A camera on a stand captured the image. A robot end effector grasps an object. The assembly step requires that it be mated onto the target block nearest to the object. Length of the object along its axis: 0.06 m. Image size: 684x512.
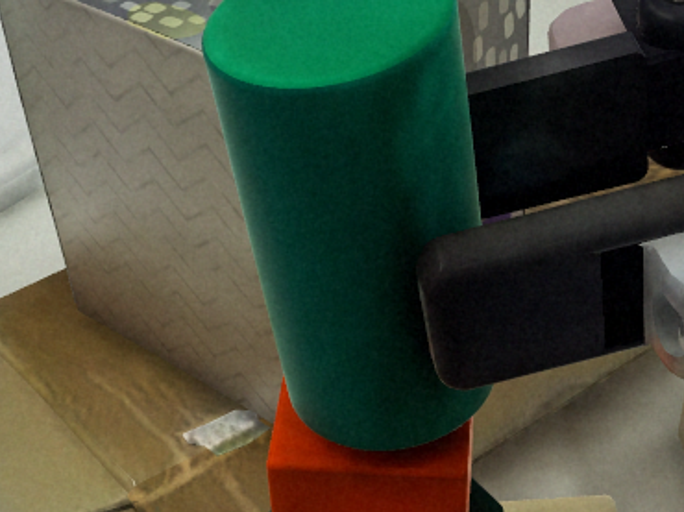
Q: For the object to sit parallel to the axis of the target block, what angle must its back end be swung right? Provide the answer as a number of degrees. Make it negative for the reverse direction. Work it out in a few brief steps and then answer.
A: Bottom at (392, 377)
50 mm back along its center line: (337, 86)
If it were straight, that would be at (388, 77)
The difference has a component of 51.4 px left
At about 8.19 px/mm, that's 51.4 / 8.19 = 6.3 mm
Its back end leans asin(6.3 / 50) = 7° that way, so its bottom points right
=> 7
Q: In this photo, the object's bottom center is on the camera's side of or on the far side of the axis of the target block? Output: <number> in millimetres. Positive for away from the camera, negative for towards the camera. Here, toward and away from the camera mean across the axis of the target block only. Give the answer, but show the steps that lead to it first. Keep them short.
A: Bottom at (392, 377), target block at (374, 395)
Gap along the axis ≈ 2.8 mm
Pushed straight on, it lands at (392, 391)
Its miss has a component of 2.9 px away from the camera
Scale that way ≈ 4.66 px/mm
Offset = 2.9 / 4.66 = 0.6 mm
=> 0.6
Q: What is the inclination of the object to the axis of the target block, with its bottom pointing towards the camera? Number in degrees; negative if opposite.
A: -1
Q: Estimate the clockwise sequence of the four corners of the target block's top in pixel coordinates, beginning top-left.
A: (290, 324), (476, 331), (468, 473), (264, 464)
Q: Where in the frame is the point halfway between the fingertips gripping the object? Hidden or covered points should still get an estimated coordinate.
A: (403, 242)
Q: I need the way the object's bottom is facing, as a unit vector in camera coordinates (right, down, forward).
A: [0.19, 0.68, 0.71]
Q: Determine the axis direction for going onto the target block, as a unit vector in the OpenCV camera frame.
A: [0.06, 0.70, 0.71]
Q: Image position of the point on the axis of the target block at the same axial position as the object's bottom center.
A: (374, 381)
